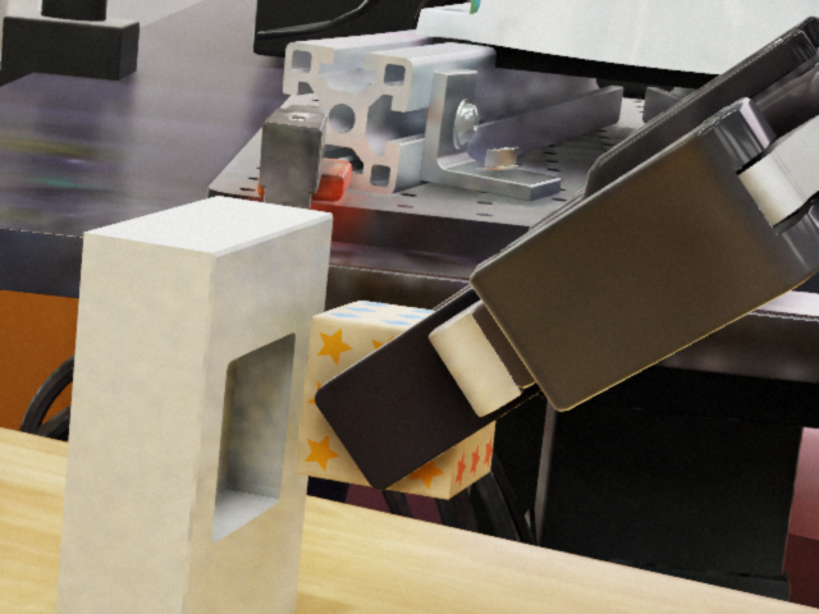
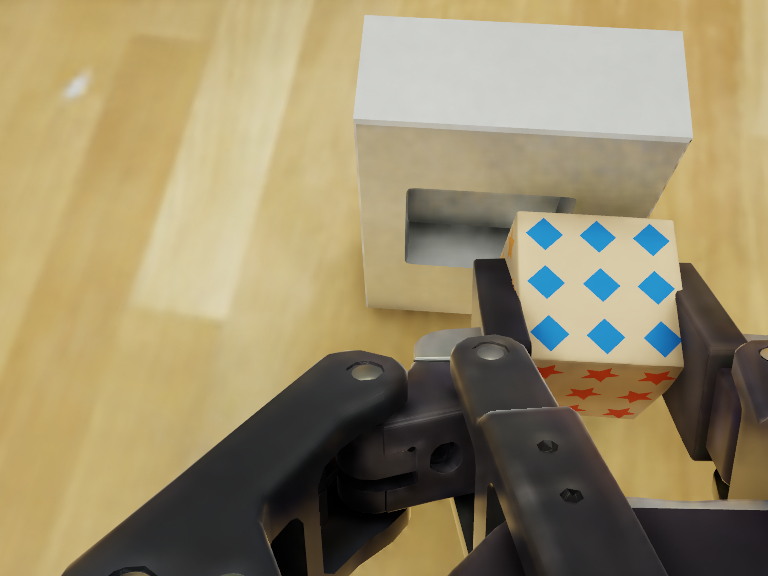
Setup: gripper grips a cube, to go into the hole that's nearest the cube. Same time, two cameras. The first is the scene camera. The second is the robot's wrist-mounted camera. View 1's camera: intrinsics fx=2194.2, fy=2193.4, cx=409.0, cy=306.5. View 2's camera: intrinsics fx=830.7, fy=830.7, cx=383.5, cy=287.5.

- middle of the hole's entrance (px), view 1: (255, 435)
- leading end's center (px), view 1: (325, 384)
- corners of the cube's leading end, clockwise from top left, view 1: (305, 314), (357, 298), (342, 448), (290, 474)
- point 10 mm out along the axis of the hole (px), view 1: (305, 444)
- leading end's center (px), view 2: (576, 249)
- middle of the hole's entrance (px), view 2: (483, 233)
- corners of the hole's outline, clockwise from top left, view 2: (406, 187), (578, 197), (549, 273), (404, 263)
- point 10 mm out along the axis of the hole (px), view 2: (482, 275)
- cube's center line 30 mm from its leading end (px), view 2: (581, 389)
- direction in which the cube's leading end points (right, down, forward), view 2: [0.07, -0.90, 0.44]
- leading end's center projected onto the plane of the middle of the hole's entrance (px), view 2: (575, 222)
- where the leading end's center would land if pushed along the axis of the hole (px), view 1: (294, 378)
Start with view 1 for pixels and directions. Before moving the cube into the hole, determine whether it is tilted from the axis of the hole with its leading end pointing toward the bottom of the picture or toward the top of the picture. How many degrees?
down, 1°
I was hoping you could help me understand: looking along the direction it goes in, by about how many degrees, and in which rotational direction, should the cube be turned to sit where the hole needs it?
3° counterclockwise
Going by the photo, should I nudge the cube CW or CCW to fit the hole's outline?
Nudge it 3° CCW.
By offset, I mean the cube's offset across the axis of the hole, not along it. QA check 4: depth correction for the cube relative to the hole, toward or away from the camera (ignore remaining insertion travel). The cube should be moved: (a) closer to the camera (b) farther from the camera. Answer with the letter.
a
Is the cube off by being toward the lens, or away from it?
Away from the lens, 15.7 mm.
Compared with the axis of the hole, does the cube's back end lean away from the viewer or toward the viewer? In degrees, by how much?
0°
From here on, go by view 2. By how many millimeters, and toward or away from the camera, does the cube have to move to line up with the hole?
4.5 mm away from the camera.
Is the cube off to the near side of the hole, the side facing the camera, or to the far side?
near
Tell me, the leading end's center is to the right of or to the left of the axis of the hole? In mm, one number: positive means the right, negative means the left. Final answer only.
+19.1
